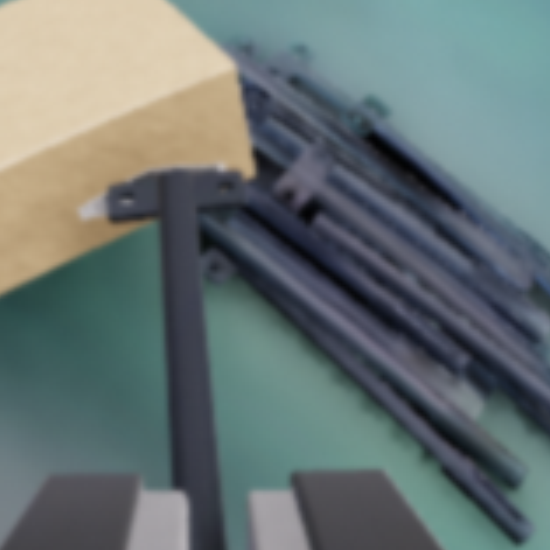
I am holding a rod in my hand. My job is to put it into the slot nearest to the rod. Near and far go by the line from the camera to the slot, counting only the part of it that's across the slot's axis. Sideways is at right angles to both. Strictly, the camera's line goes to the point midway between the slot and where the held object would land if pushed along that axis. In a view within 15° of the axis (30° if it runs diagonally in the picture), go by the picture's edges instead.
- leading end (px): x=174, y=177
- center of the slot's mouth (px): x=153, y=187

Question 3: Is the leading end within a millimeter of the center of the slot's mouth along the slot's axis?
no
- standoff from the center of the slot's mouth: 9.2 mm
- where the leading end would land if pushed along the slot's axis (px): x=148, y=144

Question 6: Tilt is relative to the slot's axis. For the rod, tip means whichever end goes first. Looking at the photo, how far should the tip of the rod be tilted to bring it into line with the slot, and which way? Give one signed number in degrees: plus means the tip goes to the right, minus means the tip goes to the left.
-19°

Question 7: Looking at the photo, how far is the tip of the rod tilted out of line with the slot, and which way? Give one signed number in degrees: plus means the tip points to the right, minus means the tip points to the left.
19°

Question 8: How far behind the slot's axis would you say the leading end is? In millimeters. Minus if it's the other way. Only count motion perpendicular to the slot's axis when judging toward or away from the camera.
-7.1

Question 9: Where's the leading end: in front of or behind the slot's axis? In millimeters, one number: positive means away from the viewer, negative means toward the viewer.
-7.1
